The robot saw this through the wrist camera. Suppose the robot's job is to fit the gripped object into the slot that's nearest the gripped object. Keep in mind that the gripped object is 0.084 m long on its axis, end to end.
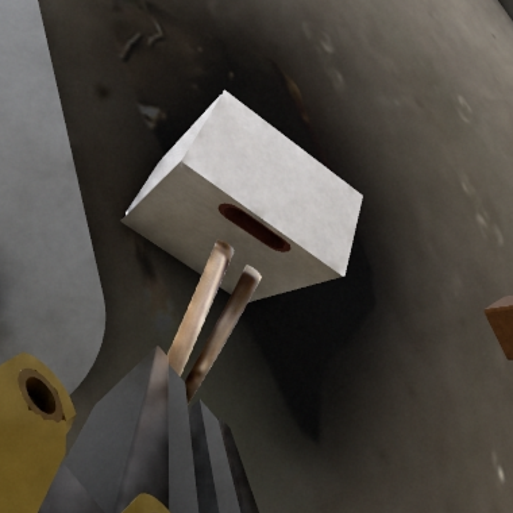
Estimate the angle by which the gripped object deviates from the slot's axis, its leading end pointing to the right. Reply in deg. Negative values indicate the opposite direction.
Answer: 3
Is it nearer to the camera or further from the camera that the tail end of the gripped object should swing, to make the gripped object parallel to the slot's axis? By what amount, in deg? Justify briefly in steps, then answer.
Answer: If it were straight, the gripped object would be seen about 64° from end-on
It's seen about 56° from end-on
Its tail end leans 64 - 56 = 8° nearer to the camera, so its leading end points further from the camera
So: further, 8°
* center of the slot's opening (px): (254, 228)
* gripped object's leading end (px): (240, 257)
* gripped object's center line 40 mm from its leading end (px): (191, 359)
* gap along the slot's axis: 12.3 mm
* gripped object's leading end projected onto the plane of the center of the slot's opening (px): (251, 229)
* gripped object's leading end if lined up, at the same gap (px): (243, 256)
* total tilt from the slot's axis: 9°
